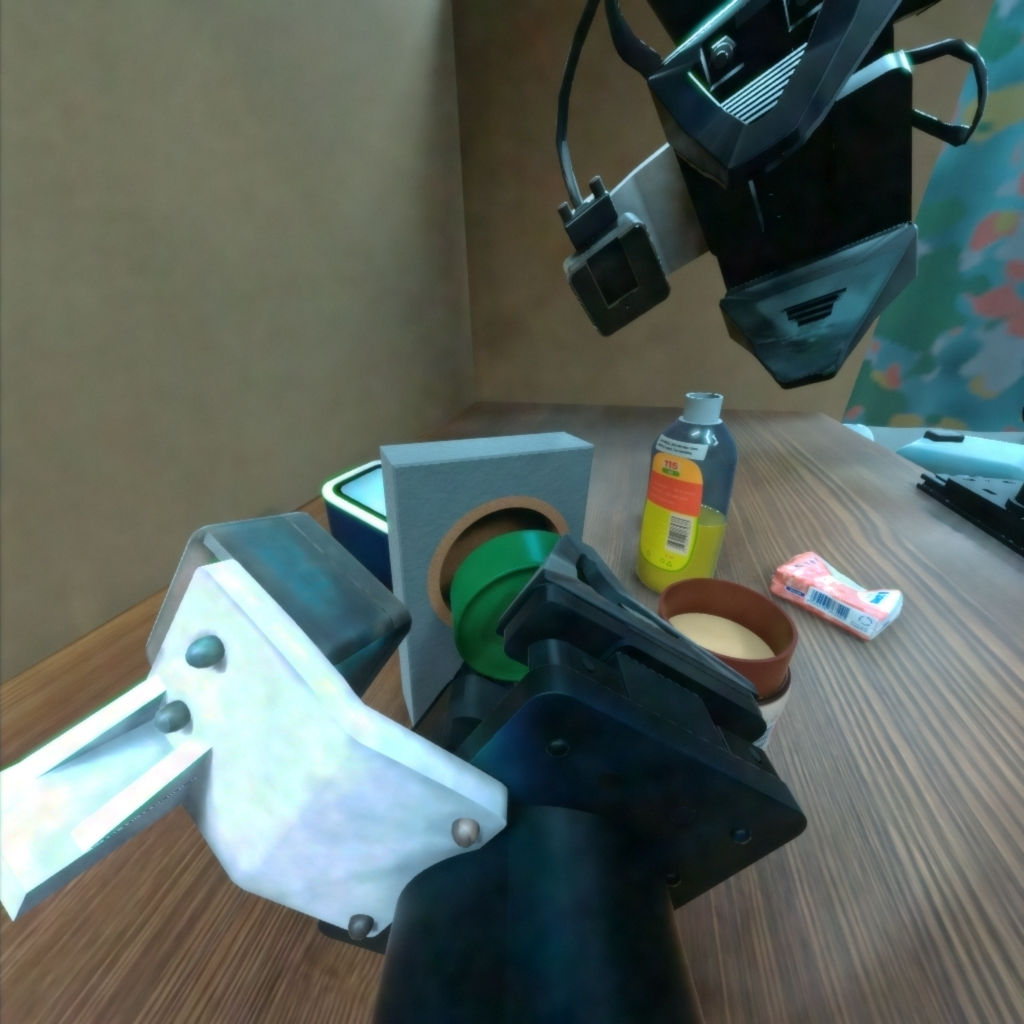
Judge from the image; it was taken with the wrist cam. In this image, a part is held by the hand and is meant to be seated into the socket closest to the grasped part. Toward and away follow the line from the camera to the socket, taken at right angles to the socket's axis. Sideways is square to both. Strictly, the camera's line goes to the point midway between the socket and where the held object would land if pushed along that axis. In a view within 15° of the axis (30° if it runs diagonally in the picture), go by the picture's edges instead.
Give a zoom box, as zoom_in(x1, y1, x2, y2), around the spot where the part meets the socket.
zoom_in(350, 470, 610, 730)
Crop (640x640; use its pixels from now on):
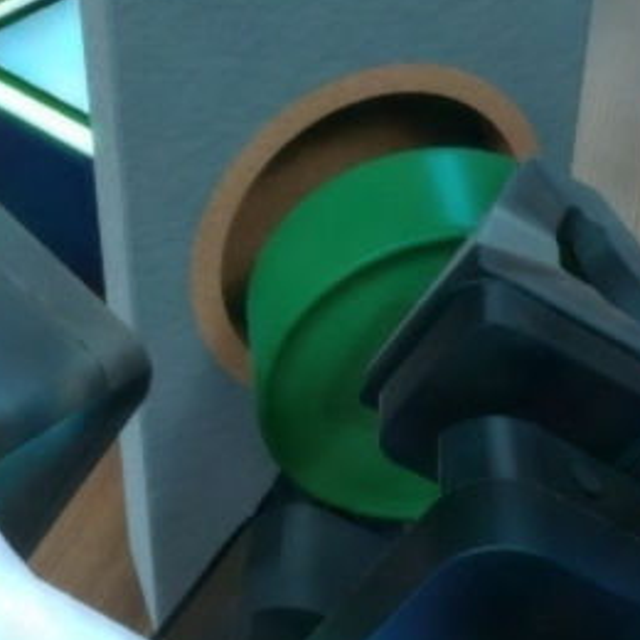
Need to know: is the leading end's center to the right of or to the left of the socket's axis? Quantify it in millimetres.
0 mm
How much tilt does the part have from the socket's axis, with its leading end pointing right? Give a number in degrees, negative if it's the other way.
15
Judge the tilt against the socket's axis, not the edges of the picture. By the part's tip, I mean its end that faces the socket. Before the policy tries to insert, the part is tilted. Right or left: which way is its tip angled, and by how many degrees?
Right, 15 degrees
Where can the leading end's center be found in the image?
(424, 297)
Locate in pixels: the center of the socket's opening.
(381, 244)
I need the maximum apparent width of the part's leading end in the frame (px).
352
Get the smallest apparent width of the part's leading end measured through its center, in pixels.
269
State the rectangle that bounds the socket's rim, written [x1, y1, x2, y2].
[220, 91, 522, 382]
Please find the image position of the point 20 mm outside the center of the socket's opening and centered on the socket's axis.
(425, 297)
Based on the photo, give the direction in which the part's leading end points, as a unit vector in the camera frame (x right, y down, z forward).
[-0.17, -0.48, 0.86]
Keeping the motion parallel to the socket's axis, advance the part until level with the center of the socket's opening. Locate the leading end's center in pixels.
(381, 245)
